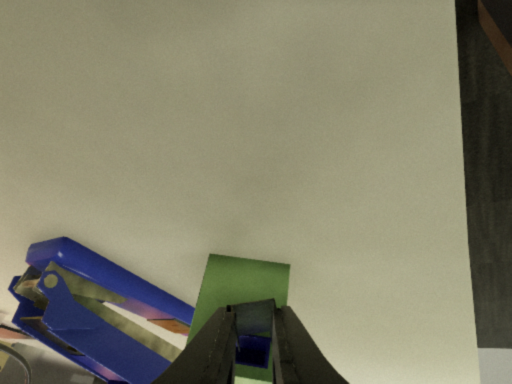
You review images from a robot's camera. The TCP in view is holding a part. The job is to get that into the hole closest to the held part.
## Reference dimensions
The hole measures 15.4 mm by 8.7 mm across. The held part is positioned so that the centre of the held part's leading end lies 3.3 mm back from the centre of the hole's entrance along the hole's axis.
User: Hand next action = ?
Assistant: Twist the part 17° clockwise, as seen from its rear end. Shift the part 0.0038 m to the left and 0.0020 m toward the bottom of the picture. Then guide it straight in.
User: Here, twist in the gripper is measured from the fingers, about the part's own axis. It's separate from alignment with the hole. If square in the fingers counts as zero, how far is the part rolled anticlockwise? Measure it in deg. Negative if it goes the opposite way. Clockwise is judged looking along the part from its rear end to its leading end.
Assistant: 10
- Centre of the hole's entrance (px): (244, 348)
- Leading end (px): (255, 340)
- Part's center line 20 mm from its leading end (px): (254, 325)
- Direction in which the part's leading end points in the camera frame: [0.01, 0.60, 0.80]
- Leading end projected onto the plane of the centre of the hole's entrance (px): (255, 342)
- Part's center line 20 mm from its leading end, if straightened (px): (254, 324)
